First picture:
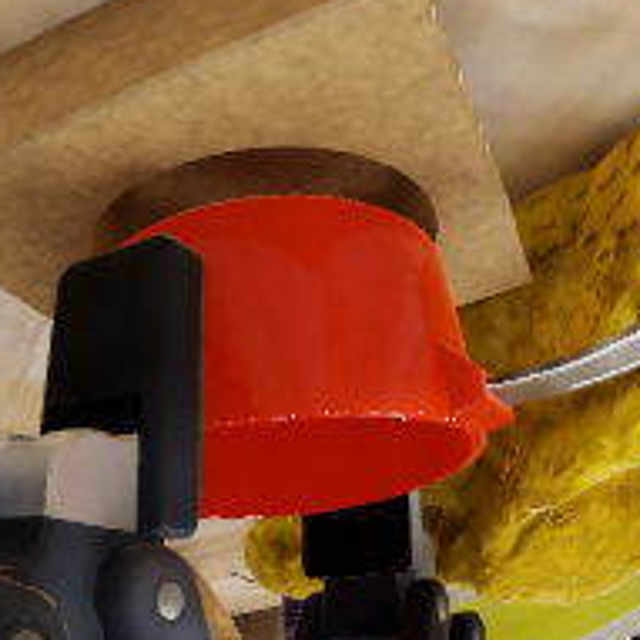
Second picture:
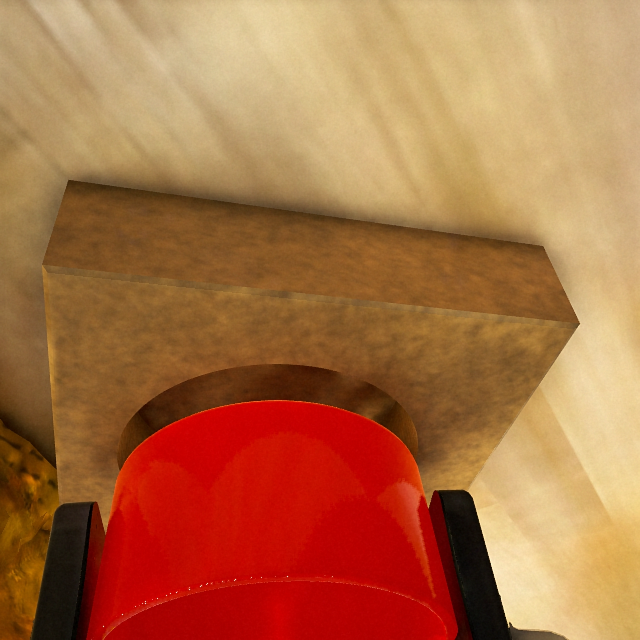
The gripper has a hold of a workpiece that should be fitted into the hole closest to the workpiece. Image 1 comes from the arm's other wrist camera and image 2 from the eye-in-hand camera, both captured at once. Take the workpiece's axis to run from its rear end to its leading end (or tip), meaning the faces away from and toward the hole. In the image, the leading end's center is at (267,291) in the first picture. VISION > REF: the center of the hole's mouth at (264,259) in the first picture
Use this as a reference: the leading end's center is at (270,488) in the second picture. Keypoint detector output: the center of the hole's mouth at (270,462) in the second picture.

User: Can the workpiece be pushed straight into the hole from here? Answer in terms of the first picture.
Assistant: Yes. It's lined up and straight, so push it straight in.
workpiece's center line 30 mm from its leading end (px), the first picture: (281,460)
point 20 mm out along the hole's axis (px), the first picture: (273,364)
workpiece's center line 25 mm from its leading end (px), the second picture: (273,611)
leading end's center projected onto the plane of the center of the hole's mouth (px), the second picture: (269,462)
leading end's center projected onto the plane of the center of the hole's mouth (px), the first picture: (264,260)
